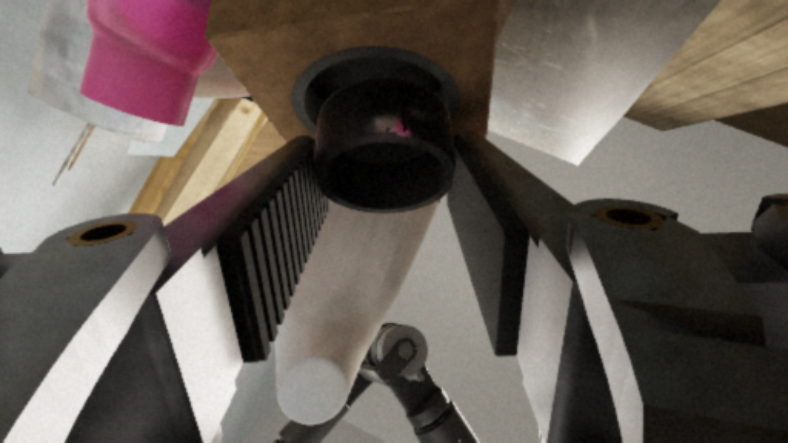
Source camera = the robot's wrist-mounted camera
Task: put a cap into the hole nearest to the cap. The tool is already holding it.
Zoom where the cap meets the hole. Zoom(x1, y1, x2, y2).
zoom(190, 0, 520, 330)
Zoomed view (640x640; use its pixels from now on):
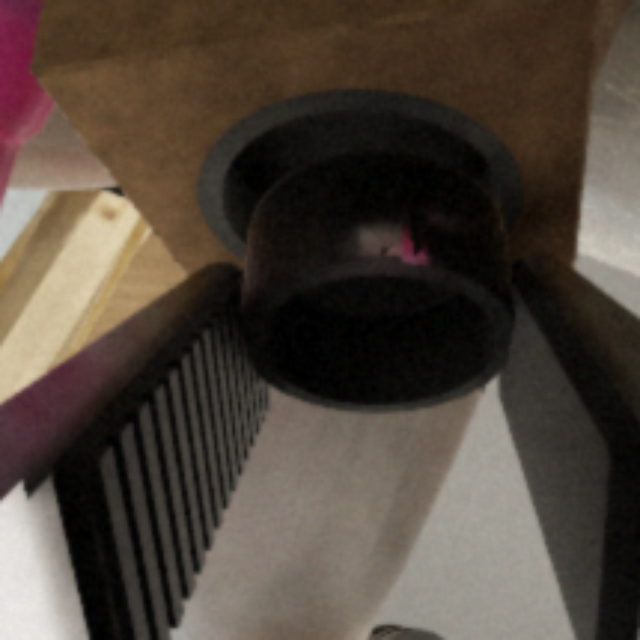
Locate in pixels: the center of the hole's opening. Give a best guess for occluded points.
[361, 210]
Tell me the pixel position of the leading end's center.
[377, 241]
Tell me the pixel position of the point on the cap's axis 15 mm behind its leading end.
[378, 333]
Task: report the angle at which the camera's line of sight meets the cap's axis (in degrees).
49.8°
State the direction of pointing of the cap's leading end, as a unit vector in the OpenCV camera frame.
[-0.02, -0.89, 0.45]
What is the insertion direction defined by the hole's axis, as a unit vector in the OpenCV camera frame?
[-0.02, -0.93, 0.35]
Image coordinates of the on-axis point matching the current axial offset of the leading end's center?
[361, 234]
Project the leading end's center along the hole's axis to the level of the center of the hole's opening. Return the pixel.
[377, 218]
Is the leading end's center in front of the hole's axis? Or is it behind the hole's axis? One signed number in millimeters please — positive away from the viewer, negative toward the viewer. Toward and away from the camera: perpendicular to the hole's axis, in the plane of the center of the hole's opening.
1.8
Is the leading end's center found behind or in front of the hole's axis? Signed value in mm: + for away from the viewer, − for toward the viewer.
1.8
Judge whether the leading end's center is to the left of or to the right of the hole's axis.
right
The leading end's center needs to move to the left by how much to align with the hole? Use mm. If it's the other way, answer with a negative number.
2.2
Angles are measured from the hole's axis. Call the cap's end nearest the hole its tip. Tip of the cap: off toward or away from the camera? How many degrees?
Away, 5.9°
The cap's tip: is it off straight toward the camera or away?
Away, by 5.9°.
